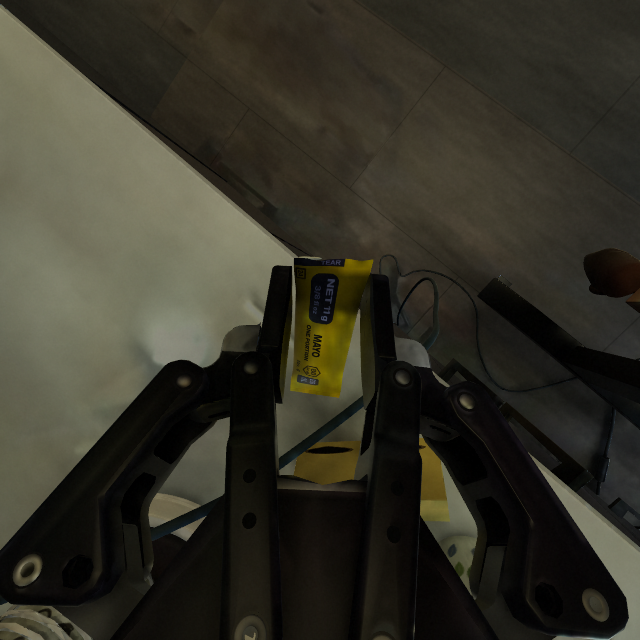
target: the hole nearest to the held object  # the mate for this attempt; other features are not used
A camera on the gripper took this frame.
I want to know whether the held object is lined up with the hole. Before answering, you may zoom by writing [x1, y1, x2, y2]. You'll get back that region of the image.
[200, 250, 430, 480]
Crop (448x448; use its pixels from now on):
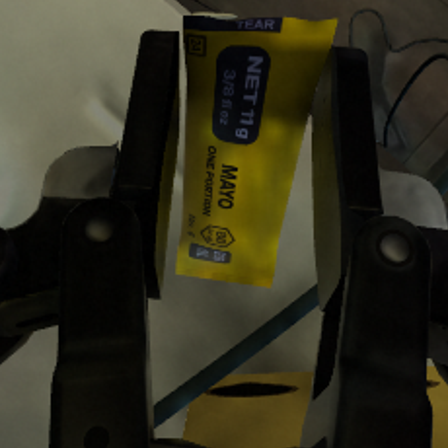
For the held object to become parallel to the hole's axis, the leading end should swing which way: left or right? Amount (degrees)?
right, 15°
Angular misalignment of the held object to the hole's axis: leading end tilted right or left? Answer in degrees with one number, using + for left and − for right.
15
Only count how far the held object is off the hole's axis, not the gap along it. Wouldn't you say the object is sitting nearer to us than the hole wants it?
Yes
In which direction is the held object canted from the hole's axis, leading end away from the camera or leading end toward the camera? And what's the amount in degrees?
away, 19°
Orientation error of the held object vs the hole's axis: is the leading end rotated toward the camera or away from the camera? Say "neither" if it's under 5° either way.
away
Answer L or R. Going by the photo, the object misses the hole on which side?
R
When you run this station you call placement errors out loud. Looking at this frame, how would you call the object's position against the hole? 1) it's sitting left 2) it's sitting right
2
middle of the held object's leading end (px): [223, 280]
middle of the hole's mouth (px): [250, 389]
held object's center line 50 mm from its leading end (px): [237, 177]
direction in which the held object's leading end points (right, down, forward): [-0.08, 0.67, 0.74]
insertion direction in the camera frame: [0.28, 0.79, 0.55]
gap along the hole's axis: 57.4 mm
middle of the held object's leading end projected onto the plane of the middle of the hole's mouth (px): [269, 388]
